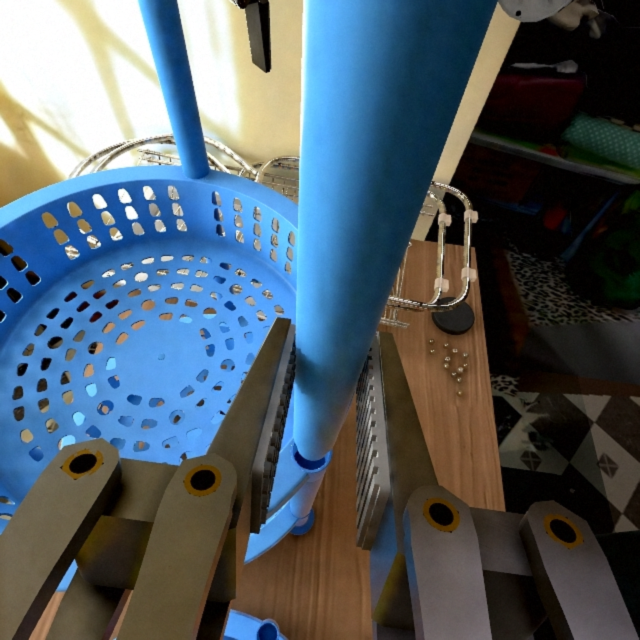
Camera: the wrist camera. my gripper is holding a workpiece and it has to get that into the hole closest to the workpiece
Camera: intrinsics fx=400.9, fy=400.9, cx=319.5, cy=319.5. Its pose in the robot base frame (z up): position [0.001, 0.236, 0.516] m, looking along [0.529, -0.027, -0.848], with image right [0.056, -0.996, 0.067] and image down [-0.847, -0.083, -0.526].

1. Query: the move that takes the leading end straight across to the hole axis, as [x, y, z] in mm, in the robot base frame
[-1.9, 0.5, 0.0]

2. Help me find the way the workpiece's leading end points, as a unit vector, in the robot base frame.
[0.00, 0.00, -1.00]

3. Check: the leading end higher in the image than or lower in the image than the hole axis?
higher

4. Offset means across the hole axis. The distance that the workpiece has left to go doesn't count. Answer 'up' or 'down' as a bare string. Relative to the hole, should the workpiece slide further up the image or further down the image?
down

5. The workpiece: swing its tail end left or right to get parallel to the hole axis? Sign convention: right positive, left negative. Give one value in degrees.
0

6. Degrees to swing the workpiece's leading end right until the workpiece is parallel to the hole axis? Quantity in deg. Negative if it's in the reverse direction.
0
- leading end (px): (313, 444)
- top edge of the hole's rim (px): (311, 432)
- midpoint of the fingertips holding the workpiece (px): (329, 362)
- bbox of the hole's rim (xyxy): [293, 432, 329, 469]
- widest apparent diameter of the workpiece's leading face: 33 px
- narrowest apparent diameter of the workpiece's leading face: 32 px
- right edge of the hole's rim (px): (329, 451)
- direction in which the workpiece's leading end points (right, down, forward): [-0.06, 0.53, 0.85]
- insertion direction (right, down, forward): [-0.07, 0.53, 0.85]

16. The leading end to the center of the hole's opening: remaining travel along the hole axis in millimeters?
Unclear when looking along the axis: probably 0 to 22 mm. A side view would settle it.
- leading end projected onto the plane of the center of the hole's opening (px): (312, 447)
